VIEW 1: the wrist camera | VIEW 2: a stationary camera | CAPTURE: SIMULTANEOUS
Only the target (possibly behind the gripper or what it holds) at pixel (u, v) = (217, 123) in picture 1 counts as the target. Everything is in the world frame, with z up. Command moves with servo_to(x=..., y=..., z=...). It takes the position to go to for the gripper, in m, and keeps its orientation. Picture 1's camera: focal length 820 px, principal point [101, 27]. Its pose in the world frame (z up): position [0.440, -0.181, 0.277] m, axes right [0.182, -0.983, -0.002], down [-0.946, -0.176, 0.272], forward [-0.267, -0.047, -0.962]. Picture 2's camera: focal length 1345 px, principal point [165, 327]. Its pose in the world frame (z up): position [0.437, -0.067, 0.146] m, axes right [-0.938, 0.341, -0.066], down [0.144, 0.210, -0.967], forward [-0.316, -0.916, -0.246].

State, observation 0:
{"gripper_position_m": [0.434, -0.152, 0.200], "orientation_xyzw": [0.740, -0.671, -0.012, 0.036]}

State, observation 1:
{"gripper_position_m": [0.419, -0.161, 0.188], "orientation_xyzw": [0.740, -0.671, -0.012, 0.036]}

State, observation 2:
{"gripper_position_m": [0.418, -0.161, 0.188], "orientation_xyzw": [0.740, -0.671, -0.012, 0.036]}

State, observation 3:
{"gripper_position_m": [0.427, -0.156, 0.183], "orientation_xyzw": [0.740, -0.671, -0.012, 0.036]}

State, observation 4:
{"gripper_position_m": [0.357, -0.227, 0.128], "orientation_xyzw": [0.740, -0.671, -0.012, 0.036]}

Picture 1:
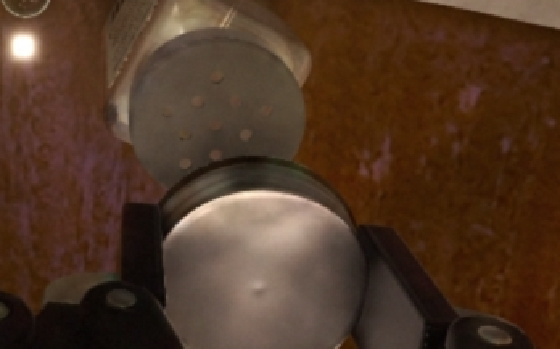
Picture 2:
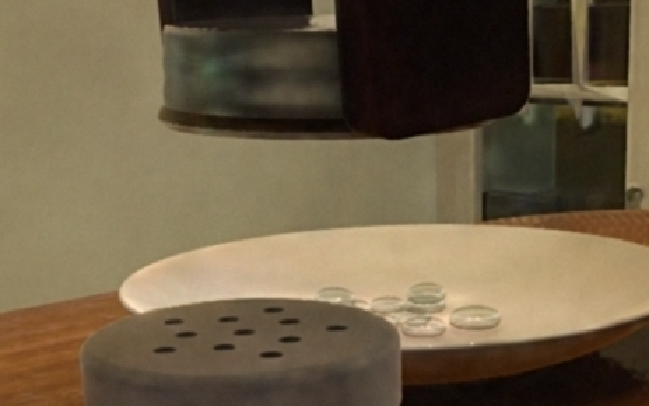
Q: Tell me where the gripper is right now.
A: [0.357, -0.227, 0.128]

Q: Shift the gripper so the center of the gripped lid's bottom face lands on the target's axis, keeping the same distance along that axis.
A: servo_to(x=0.374, y=-0.220, z=0.128)

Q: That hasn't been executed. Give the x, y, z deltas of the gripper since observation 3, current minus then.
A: [-0.070, -0.071, -0.055]

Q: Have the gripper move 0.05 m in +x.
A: servo_to(x=0.407, y=-0.227, z=0.128)

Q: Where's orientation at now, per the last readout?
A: [0.740, -0.671, -0.012, 0.036]
